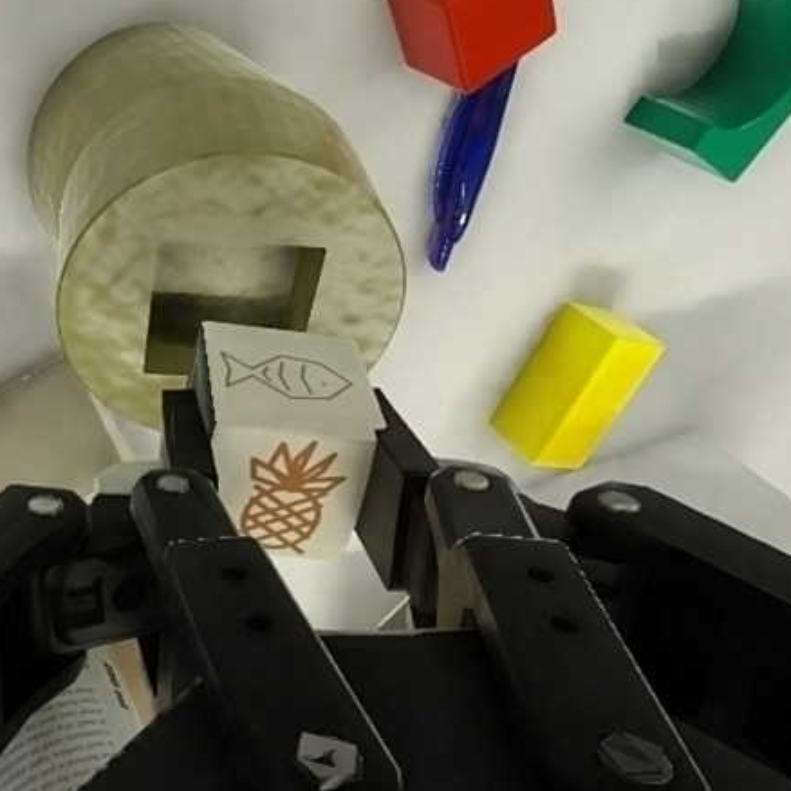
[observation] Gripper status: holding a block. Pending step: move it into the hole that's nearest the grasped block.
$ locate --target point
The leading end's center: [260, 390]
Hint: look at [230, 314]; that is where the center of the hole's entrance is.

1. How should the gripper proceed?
Swing the block's rear end 3° farther from the camera, pivoting on its leading end. Turn it 4° counterclockwise, as seen from its rear end. Move the block 2.8 mm left and 3.4 mm closer to the camera. Then push it straight in.
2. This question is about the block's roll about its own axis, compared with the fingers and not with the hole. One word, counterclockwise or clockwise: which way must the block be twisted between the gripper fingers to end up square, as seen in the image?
counterclockwise
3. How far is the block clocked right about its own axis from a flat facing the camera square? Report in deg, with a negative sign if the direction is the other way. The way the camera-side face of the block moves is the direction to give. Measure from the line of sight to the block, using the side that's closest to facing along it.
+23
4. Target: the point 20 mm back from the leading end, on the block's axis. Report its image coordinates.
[274, 456]
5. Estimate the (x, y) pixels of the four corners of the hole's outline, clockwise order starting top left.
[156, 239], [327, 247], [294, 379], [142, 374]
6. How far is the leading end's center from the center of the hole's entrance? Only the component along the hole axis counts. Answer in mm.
22.7 mm
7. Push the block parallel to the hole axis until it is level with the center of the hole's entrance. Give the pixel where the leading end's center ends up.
[245, 323]
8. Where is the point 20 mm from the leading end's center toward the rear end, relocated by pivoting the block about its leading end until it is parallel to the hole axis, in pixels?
[275, 460]
